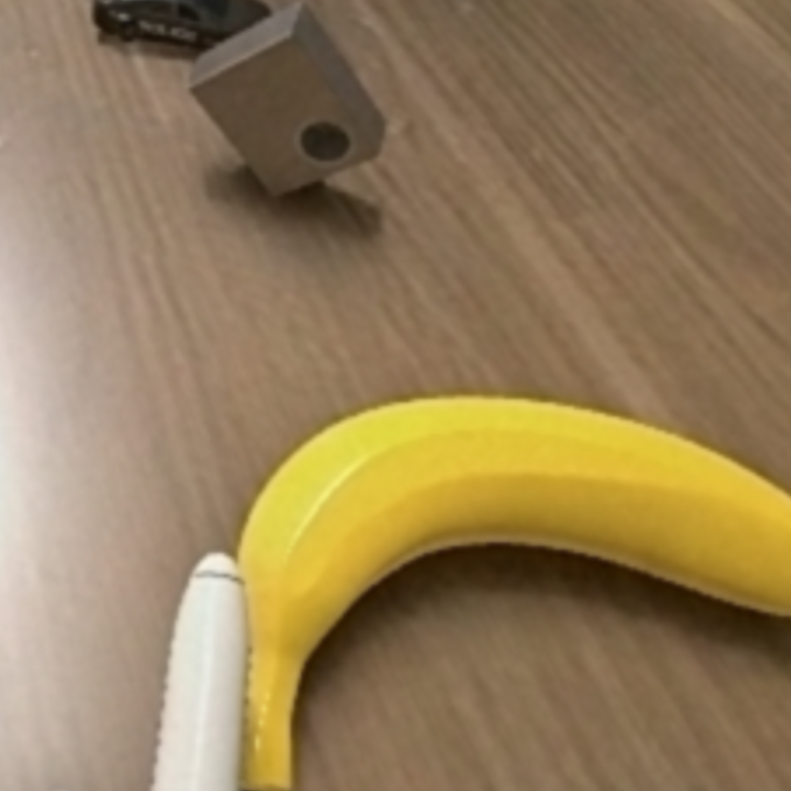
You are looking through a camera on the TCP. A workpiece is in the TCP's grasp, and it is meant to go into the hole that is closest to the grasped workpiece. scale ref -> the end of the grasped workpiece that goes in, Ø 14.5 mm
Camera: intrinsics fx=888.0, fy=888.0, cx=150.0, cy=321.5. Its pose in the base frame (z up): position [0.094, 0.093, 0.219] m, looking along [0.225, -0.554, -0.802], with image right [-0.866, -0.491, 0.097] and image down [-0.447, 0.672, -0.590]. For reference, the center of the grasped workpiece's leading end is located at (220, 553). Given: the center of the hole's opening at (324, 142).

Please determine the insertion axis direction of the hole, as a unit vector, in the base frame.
[0.21, -0.98, 0.00]
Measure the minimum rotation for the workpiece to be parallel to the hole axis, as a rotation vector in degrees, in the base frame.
[3, 1, -10]
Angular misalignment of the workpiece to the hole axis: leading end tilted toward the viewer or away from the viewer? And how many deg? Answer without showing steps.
3° toward
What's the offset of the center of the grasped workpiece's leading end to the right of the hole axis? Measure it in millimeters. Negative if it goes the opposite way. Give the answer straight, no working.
2.9
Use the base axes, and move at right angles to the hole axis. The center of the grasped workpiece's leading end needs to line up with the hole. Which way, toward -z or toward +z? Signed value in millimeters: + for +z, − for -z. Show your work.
Move to the right ≈ -2.9 mm, along [-0.98, -0.21, 0.04]
Move away from the viewer ≈ 14.4 mm, along [-0.04, -0.01, -1.00]
z: -2.9 × 0.04 + 14.4 × -1.0 = -14.5 mm
Answer: -14.5
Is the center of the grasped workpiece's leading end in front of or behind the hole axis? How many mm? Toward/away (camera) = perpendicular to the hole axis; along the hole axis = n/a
14.4 mm in front
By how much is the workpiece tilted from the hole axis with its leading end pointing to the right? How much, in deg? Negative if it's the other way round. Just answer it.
-10
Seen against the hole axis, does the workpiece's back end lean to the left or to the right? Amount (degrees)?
10° right
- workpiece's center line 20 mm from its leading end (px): (210, 652)
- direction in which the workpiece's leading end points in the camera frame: [0.14, -0.82, 0.55]
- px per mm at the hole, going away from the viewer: 2.5
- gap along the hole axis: 151.1 mm
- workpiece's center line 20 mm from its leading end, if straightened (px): (194, 646)
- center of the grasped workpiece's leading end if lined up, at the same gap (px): (199, 575)
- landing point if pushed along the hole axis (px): (343, 109)
